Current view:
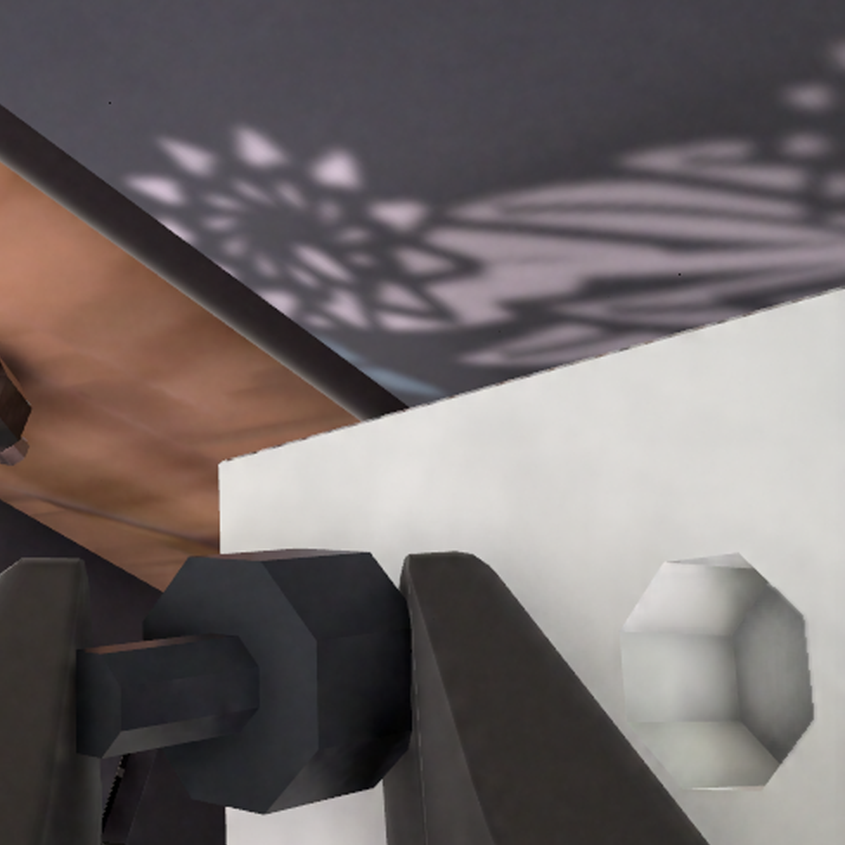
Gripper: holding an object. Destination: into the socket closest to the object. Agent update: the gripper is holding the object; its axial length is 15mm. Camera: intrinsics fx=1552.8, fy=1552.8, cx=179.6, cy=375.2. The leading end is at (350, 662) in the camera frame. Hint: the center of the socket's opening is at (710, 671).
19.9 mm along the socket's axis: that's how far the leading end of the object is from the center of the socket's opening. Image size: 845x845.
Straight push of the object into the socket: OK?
Not yet. Swing the object's rear end 6° up in the image and 11° farther from the camera, pivoting on its leading end. Move the object 2.3 mm closer to the camera. Then slide it straight in.
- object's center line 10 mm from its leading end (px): (178, 689)
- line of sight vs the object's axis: 41°
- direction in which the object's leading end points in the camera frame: [0.73, 0.02, 0.68]
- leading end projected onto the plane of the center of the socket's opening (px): (671, 667)
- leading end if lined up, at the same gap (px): (386, 667)
